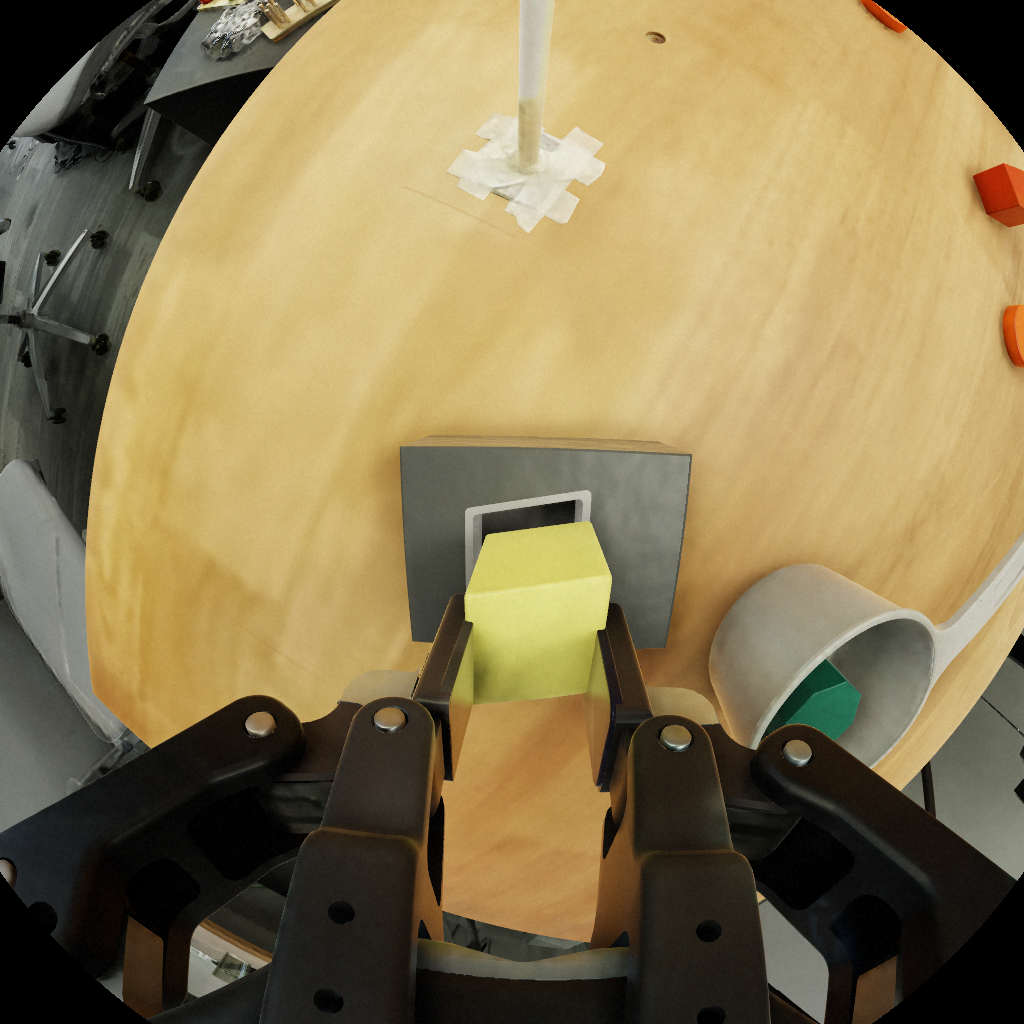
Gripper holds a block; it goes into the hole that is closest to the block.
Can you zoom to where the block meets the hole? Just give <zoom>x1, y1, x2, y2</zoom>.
<zoom>410, 440, 660, 690</zoom>
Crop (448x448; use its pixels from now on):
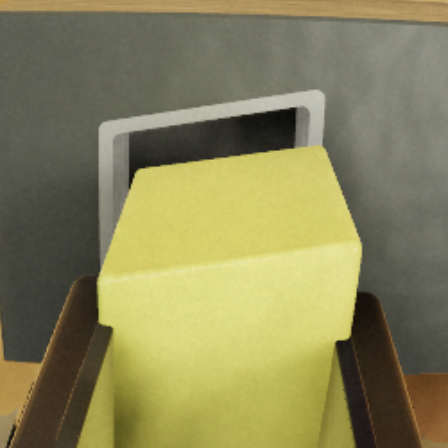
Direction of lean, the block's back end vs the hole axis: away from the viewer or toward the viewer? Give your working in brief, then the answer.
If it were straight, the block would be seen about 23° from end-on
It's seen about 26° from end-on
Its back end leans 26 - 23 = 3° away from the viewer, so its leading end points toward the viewer
Answer: Away
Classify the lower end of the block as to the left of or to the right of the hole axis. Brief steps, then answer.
Leading end at (227, 242), hole at (207, 214)
Gap along the axis ≈ 3.9 mm
Pushed straight in, it lands at (227, 232)
Its miss has a component of 20.1 px to the right
Scale that way ≈ 6.45 px/mm
Offset = 20.1 / 6.45 = 3.1 mm
Answer: Right
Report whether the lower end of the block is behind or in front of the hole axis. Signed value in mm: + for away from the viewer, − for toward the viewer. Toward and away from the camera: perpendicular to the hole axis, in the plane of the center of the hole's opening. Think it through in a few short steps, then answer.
Leading end at (227, 242), hole at (207, 214)
Gap along the axis ≈ 3.9 mm
Pushed straight in, it lands at (227, 232)
Its miss has a component of 17.4 px away from the viewer
Scale that way ≈ 5.98 px/mm
Offset = 17.4 / 5.98 = 2.9 mm
Answer: 2.9
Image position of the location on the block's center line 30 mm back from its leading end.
(225, 354)
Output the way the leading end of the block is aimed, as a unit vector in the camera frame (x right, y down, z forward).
[0.06, -0.30, 0.95]
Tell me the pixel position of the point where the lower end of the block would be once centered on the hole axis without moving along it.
(207, 223)
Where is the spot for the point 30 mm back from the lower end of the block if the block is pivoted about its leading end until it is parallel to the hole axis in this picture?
(226, 343)
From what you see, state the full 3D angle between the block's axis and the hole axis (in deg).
3 degrees
